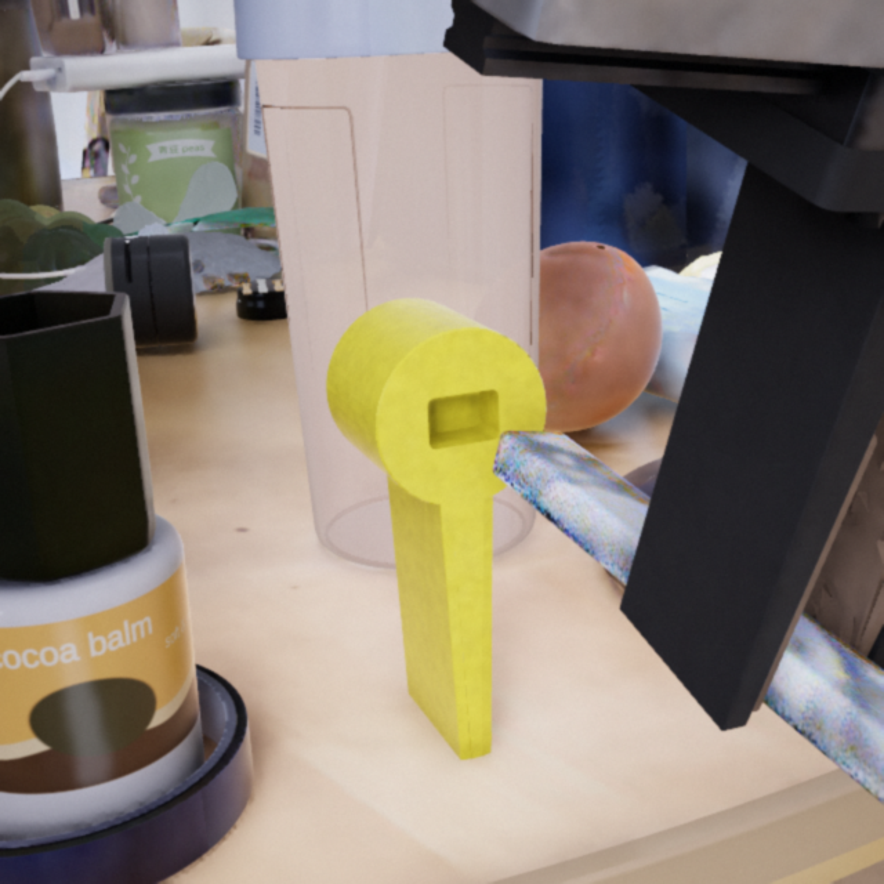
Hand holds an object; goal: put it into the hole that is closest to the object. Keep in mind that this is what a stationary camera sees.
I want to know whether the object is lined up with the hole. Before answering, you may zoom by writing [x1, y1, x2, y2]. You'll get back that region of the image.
[340, 250, 720, 630]
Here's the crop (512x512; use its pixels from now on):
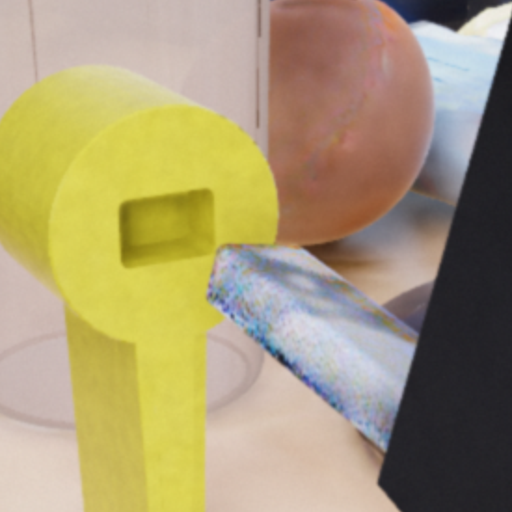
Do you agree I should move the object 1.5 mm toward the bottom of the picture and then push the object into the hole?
Not yet. Tilt the object's rear end 6° to the left and 8° toward the top of the picture, pivoting on its leading end. Roll it 12° anticlockwise, as seen from its rear end. Then make that move, and guide it straight in.
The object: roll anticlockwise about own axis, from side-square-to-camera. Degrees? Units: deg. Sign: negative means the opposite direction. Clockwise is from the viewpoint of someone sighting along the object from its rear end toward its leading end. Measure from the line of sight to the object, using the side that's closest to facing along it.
+31
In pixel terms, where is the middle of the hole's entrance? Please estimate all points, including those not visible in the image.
[167, 228]
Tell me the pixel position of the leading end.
[250, 270]
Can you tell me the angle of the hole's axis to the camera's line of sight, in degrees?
28°
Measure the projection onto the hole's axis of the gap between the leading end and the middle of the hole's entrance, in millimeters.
27.8 mm
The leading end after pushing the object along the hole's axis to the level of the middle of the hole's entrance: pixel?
[170, 218]
